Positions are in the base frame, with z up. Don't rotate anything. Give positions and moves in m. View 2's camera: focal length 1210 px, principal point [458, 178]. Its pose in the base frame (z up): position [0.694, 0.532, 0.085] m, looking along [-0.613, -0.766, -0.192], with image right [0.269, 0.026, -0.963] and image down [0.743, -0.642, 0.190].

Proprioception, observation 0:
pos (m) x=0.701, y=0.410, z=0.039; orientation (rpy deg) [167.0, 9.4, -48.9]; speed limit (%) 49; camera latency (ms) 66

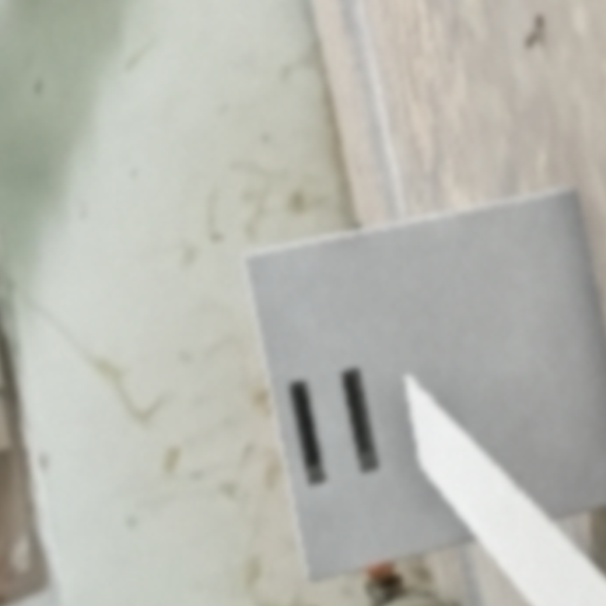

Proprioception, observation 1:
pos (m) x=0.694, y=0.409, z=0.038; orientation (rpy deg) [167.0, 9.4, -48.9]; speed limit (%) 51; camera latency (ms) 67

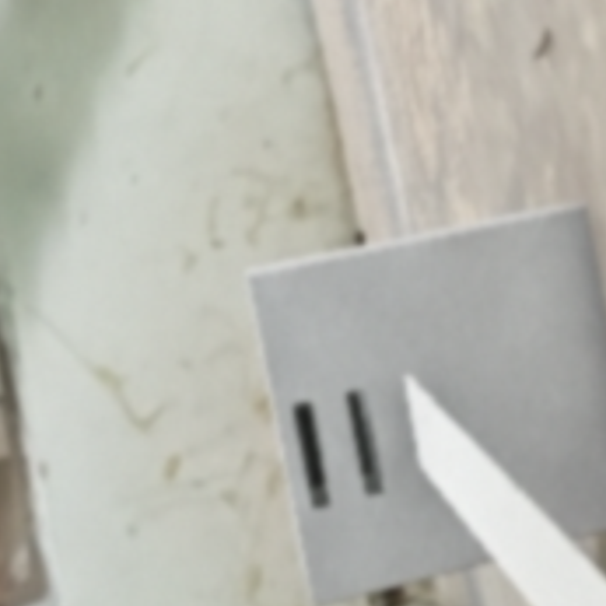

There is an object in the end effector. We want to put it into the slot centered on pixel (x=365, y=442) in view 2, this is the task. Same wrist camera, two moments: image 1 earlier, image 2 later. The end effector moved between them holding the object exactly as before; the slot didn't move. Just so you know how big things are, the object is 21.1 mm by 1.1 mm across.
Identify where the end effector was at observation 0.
x=0.701, y=0.410, z=0.039
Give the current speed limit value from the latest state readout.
51%
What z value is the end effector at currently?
0.038
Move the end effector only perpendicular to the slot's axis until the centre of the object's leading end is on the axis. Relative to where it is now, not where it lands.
x=0.005, y=-0.004, z=0.010
